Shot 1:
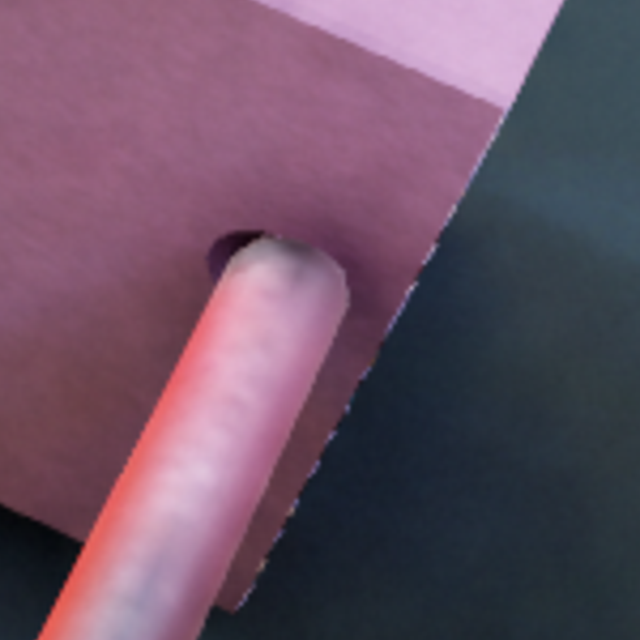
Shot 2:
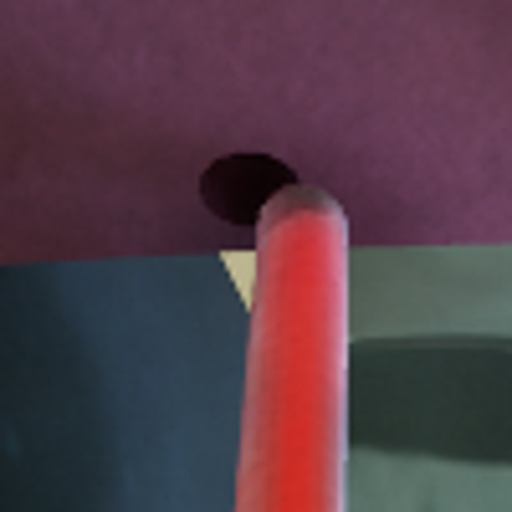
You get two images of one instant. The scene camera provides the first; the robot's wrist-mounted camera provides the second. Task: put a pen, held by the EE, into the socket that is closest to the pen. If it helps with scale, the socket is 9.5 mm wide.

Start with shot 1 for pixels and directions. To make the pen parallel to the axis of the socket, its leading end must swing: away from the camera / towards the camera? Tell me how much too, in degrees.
0 degrees

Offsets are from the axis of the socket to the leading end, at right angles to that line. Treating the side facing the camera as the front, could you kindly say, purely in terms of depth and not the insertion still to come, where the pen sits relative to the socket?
In front of it

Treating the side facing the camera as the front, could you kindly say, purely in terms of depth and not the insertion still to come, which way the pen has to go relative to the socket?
Toward the back

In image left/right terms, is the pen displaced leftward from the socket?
No

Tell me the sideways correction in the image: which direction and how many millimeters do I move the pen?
Left, 0.9 mm

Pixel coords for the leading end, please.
(298, 264)

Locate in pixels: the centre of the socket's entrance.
(274, 279)

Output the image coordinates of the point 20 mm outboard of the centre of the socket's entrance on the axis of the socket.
(153, 520)

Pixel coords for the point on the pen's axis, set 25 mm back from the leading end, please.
(147, 577)

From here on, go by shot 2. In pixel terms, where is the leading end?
(302, 207)

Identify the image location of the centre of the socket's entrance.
(250, 190)

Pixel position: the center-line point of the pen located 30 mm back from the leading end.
(291, 463)

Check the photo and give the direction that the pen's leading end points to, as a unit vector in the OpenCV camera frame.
[0.04, -0.84, 0.54]

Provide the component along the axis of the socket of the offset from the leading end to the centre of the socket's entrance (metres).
0.0015 m

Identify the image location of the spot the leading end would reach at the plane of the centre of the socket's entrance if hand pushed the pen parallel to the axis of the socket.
(303, 195)

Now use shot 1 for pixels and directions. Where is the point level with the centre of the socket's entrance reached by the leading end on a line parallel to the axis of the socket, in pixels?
(307, 246)
